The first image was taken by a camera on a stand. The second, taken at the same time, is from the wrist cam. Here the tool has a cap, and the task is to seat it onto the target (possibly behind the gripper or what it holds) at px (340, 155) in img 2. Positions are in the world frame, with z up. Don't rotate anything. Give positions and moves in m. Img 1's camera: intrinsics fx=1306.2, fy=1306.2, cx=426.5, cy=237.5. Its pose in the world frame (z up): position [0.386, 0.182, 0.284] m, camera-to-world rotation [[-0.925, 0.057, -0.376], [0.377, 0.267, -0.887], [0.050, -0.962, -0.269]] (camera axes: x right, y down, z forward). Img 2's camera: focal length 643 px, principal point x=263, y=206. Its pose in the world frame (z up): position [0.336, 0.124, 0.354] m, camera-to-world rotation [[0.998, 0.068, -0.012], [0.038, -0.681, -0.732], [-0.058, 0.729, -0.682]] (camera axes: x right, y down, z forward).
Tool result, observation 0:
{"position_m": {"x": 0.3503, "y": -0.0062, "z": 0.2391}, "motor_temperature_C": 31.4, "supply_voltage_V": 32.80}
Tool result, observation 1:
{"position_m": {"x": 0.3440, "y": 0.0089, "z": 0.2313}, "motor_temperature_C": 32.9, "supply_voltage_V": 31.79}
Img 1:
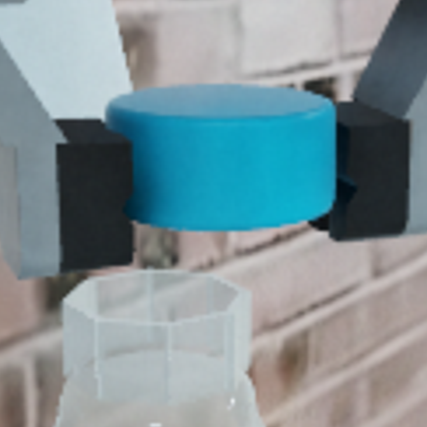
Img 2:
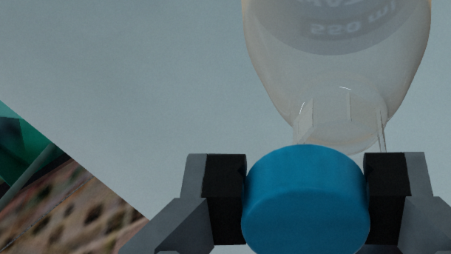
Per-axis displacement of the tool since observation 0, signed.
{"x": -0.0063, "y": 0.0151, "z": -0.0078}

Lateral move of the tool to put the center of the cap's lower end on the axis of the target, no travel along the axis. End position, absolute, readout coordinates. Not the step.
{"x": 0.3532, "y": 0.0094, "z": 0.2313}

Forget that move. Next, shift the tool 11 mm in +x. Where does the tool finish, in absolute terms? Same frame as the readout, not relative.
{"x": 0.3550, "y": 0.0089, "z": 0.2313}
